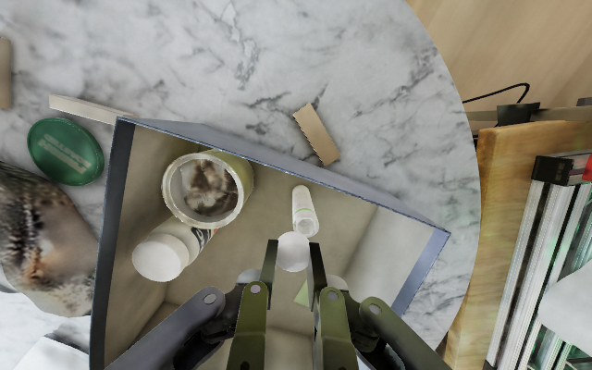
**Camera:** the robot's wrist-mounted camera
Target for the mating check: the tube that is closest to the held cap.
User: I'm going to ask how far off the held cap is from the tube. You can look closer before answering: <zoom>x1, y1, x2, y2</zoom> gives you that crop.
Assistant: <zoom>250, 170, 350, 270</zoom>
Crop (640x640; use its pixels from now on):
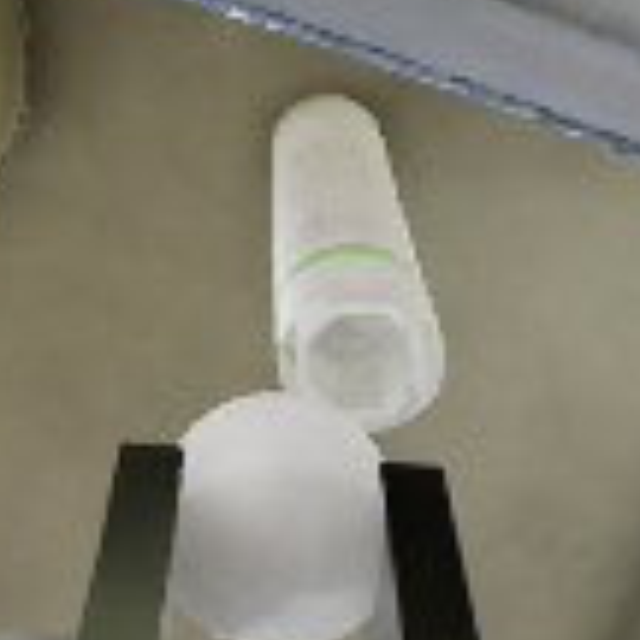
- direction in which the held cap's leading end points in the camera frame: [-0.03, -0.27, 0.96]
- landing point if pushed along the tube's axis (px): [276, 346]
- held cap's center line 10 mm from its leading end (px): [278, 539]
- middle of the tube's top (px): [361, 362]
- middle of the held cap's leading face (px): [277, 484]
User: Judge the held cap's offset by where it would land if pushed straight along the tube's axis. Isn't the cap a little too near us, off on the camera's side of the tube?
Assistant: Yes
